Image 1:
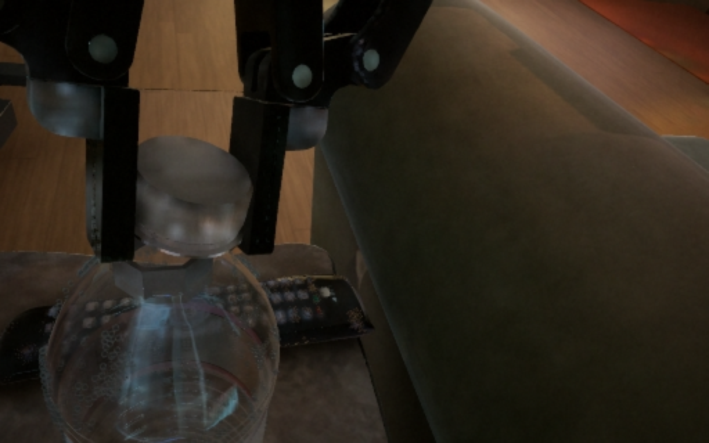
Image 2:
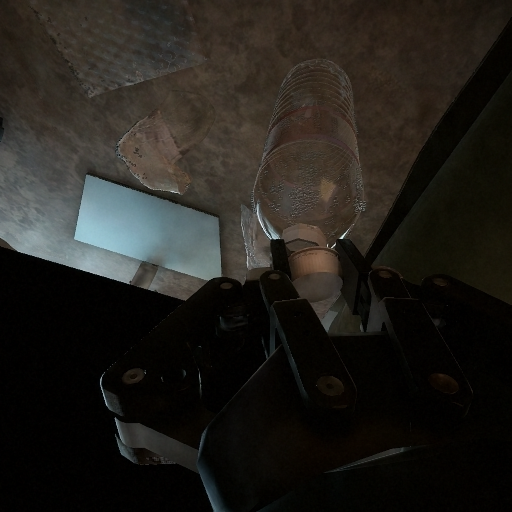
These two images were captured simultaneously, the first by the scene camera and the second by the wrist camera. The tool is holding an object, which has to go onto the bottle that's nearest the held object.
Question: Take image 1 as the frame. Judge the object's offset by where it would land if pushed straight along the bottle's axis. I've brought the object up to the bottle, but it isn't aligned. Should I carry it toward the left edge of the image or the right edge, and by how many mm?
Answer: The left edge, 5.2 mm
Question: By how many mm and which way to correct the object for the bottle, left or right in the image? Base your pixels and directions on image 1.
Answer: 5.2 mm left
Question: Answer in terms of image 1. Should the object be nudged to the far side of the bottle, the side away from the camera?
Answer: No
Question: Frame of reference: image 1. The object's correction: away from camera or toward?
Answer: Toward the camera.
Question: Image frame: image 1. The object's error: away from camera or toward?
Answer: Away from the camera.
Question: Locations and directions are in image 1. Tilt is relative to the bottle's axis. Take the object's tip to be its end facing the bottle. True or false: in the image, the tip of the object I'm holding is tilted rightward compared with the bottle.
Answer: False
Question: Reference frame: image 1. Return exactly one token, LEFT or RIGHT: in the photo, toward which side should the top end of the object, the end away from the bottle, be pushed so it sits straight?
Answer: LEFT
